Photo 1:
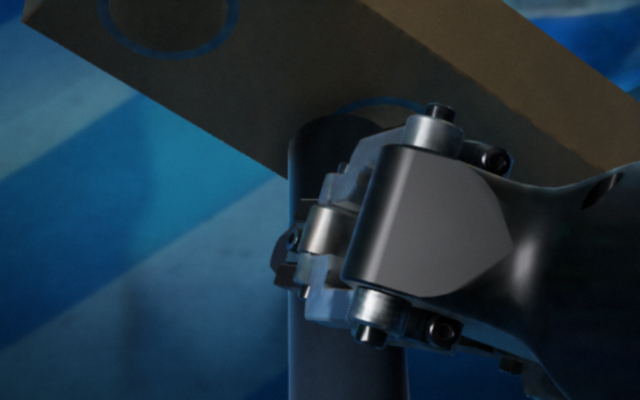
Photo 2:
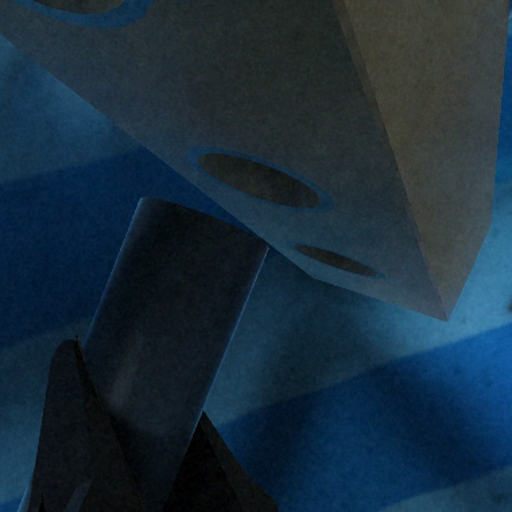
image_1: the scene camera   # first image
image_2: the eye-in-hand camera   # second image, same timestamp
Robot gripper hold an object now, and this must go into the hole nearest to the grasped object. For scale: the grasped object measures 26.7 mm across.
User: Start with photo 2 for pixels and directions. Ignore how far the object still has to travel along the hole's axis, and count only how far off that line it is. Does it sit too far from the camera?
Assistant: No.
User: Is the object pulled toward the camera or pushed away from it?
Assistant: pulled
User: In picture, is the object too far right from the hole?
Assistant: No
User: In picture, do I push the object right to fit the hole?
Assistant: Yes
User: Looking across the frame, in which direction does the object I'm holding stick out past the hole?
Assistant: To the left.
